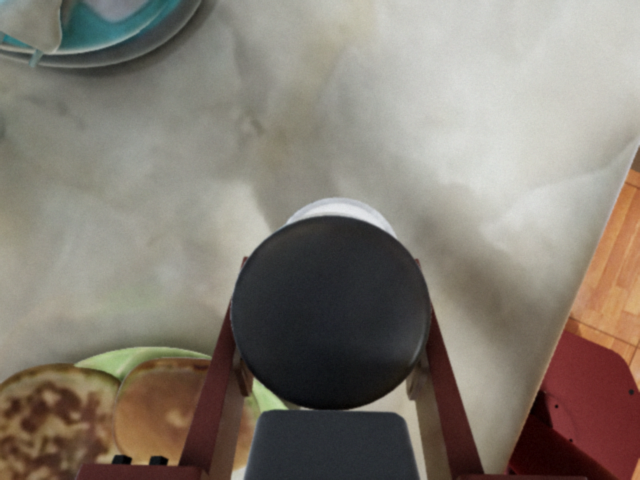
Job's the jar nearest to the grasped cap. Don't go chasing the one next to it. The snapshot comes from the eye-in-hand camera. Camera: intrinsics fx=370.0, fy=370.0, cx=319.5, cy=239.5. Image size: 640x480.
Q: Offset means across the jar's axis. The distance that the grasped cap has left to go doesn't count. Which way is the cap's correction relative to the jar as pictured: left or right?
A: Right

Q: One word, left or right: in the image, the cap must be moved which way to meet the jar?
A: right

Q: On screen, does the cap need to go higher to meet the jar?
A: Yes

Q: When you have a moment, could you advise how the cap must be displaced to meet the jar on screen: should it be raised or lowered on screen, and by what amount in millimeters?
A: Raised, 10.0 mm

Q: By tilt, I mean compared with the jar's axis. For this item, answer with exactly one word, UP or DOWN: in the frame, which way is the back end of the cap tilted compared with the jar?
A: DOWN

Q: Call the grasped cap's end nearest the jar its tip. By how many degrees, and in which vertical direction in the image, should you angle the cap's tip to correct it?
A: 9° down
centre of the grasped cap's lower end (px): [329, 293]
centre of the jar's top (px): [338, 260]
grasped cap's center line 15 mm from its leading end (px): [330, 308]
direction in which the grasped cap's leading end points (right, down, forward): [0.01, -0.12, 0.99]
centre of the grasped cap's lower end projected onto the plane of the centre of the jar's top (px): [328, 291]
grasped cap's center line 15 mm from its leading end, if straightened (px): [331, 300]
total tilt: 9 degrees
